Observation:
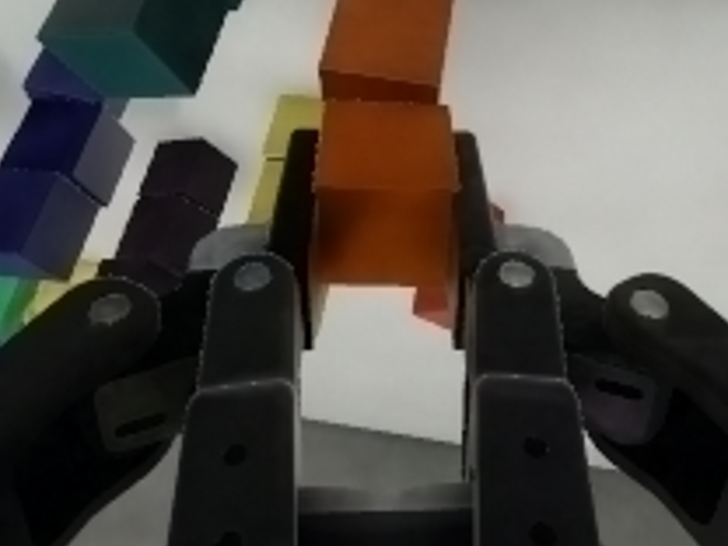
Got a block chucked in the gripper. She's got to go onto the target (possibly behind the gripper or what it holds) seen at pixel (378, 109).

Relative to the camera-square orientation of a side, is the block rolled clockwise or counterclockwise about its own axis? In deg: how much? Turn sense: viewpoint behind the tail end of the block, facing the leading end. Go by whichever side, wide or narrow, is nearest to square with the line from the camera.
Clockwise, 3°
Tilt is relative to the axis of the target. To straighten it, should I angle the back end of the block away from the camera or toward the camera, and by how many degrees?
Away from the camera, 24 degrees
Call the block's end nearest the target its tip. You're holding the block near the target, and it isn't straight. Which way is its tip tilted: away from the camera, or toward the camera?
away
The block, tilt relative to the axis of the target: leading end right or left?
Left
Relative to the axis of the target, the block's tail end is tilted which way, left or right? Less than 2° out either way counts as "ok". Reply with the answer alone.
Right
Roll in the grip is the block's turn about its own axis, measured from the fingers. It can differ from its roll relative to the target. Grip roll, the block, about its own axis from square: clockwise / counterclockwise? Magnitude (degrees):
Clockwise, 2°
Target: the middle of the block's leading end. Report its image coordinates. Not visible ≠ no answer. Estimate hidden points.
[384, 149]
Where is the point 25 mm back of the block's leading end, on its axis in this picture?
[383, 239]
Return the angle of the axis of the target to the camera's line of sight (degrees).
61°
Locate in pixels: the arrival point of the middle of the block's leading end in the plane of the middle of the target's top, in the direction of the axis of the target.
[391, 110]
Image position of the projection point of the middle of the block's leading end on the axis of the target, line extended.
[370, 147]
